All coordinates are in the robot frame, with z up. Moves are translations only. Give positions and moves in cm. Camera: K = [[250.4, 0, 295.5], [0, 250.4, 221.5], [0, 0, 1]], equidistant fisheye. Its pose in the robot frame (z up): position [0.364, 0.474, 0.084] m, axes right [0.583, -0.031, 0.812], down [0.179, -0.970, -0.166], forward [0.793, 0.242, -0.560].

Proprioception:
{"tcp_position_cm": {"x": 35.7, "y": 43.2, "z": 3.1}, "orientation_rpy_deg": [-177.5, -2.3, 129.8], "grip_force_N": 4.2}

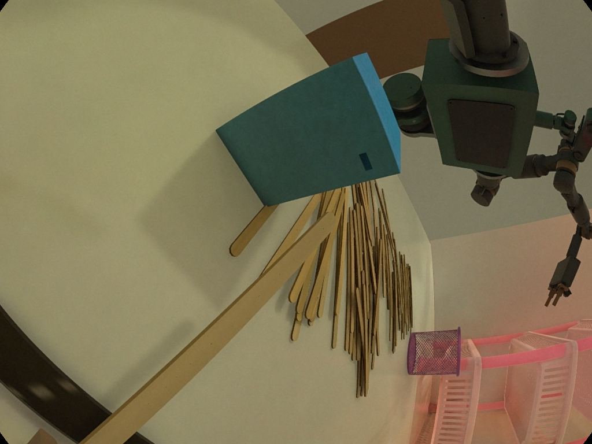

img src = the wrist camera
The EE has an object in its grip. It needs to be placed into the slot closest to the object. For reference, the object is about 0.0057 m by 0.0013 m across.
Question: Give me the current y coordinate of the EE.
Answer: 43.2 cm
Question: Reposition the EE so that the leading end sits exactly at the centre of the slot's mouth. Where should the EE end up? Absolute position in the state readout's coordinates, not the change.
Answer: {"x": 37.2, "y": 45.5, "z": 4.0}
